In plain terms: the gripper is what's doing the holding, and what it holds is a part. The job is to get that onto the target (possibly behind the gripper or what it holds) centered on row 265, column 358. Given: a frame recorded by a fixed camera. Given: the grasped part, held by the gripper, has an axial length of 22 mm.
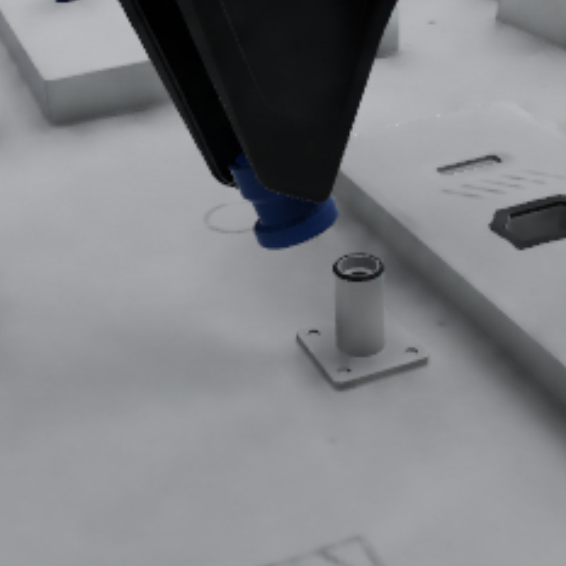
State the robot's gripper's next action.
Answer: Tilt the part's tail end 18.4° right and 8.4° towards the camera, pivoting on its lower end. Shift the part 9.3 mm right and 3.3 mm towards the camera. Then guide it straight on.
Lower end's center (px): (299, 229)
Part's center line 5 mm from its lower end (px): (288, 202)
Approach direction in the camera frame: [0.10, 0.87, 0.48]
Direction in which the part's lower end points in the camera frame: [0.39, 0.87, 0.29]
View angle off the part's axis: 71.2°
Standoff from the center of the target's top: 5.4 mm
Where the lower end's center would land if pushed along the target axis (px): (301, 257)
